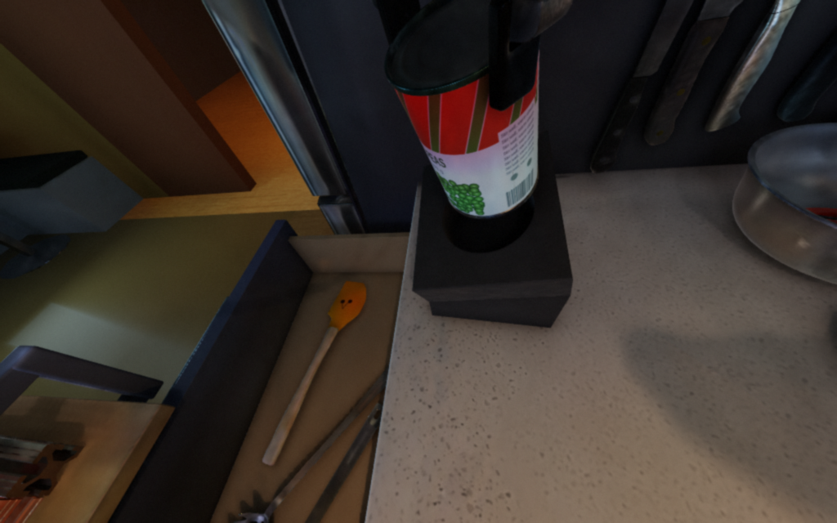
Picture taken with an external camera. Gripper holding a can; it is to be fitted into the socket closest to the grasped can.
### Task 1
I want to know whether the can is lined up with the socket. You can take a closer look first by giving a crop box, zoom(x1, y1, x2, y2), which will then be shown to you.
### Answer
zoom(280, 0, 690, 410)
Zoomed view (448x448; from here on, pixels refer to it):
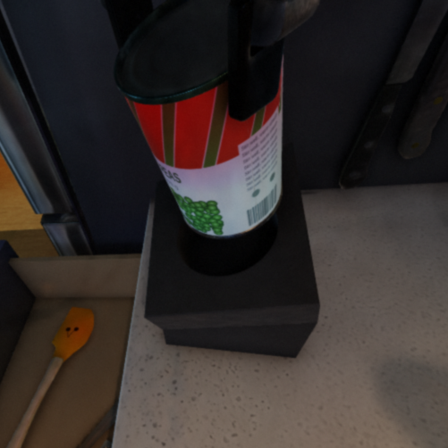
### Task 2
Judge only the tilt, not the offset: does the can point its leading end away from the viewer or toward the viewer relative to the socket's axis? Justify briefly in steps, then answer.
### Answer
Leading end at x=228, y=196
50 mm back along its center line: x=216, y=145
If it were straight, that would be at x=211, y=144
The difference has a component of 2.6 px toward the viewer
At about 1.07 px/mm, that's 2.6 / 1.07 = 2.4 mm
Its tail end leans asin(2.4 / 50) = 3° that way, so its leading end points away from the viewer
=> away
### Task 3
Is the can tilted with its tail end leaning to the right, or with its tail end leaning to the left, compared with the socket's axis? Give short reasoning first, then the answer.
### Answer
Leading end at x=228, y=196
50 mm back along its center line: x=216, y=145
If it were straight, that would be at x=211, y=144
The difference has a component of 4.3 px to the right
At about 1.73 px/mm, that's 4.3 / 1.73 = 2.5 mm
Its tail end leans asin(2.5 / 50) = 3° that way, so its leading end points to the left
=> right
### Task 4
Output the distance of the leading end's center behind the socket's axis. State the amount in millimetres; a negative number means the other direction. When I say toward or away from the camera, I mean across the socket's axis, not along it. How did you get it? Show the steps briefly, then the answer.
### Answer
Leading end at x=228, y=196, socket at x=223, y=231
Gap along the axis ≈ 17.5 mm
Pushed straight in, it lands at x=233, y=210
Its miss has a component of 15.7 px away from the viewer
Scale that way ≈ 0.98 px/mm
Offset = 15.7 / 0.98 = 16.0 mm
=> 16.0
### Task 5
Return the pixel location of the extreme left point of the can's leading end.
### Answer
x=182, y=214
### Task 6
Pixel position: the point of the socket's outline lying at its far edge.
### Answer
x=211, y=195
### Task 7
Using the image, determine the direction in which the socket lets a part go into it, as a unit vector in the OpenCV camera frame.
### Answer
[0.43, 0.39, 0.81]
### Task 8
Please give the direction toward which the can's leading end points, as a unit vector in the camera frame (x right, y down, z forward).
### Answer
[0.38, 0.36, 0.85]
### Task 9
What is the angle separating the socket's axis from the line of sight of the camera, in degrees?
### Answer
36°
